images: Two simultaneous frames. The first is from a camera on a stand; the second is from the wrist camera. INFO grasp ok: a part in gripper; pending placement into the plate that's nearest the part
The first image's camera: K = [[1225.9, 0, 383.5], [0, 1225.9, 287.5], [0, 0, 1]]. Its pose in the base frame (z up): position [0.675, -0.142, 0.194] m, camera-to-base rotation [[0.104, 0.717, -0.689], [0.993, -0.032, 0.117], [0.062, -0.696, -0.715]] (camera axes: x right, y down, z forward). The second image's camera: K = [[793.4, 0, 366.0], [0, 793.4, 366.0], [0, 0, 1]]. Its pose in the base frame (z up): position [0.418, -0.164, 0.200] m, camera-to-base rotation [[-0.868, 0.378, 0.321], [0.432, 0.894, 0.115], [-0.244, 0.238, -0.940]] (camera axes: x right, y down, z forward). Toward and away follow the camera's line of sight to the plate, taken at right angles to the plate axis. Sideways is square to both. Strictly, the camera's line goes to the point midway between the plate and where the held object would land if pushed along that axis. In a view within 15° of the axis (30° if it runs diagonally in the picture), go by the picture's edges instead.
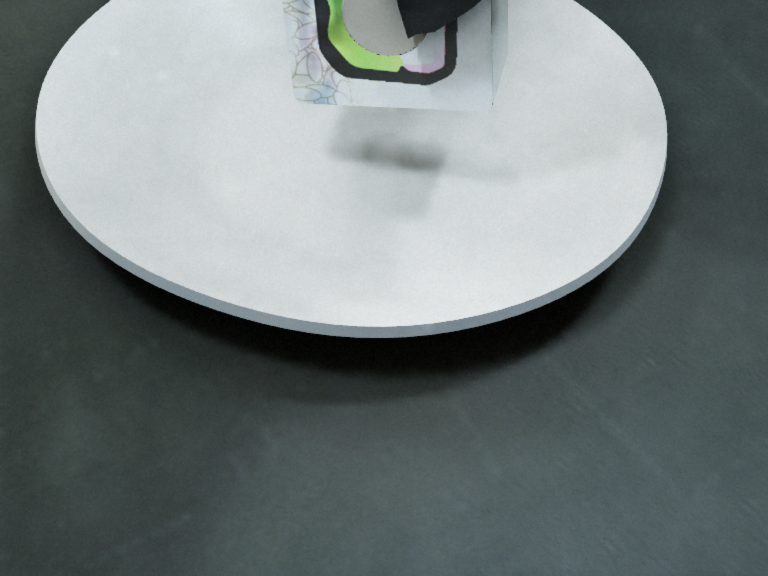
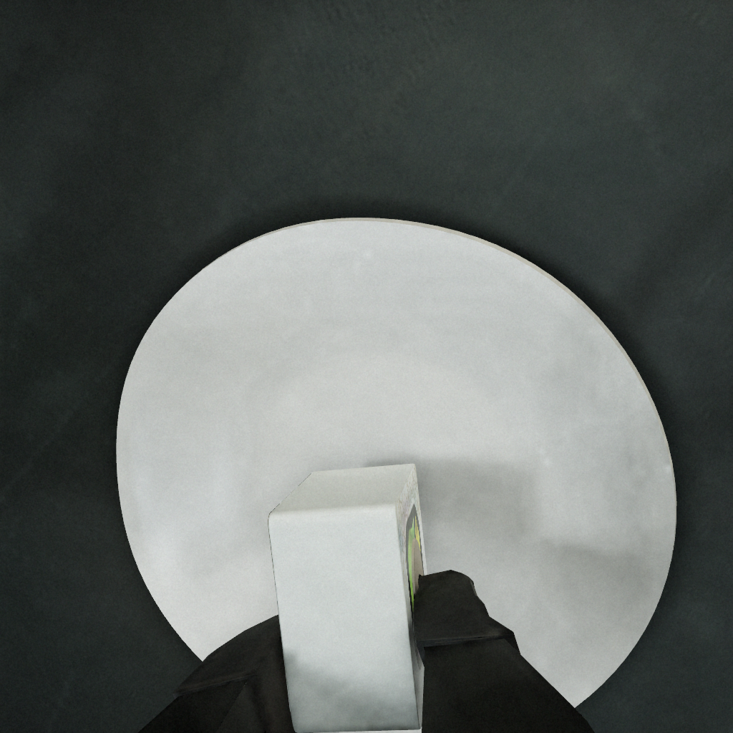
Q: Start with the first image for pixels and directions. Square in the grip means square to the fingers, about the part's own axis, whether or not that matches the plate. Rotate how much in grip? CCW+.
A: +9°
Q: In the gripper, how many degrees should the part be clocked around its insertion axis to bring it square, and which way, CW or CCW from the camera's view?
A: 9° CCW
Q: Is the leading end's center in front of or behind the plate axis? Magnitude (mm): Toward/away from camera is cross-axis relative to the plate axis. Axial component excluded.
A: In front, 0.4 mm
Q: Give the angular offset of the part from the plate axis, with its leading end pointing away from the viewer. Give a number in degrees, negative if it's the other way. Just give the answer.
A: -8
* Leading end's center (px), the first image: (403,80)
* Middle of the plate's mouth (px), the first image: (357,98)
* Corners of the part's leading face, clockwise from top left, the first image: (322,52), (508,59), (492,112), (294,103)
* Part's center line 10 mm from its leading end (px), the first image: (400,32)
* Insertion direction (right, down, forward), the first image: [-0.06, 0.70, 0.72]
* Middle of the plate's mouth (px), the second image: (369,506)
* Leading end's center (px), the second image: (374,554)
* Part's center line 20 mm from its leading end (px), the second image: (359,588)
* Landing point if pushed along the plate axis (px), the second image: (379,543)
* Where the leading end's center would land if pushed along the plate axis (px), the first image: (401,103)
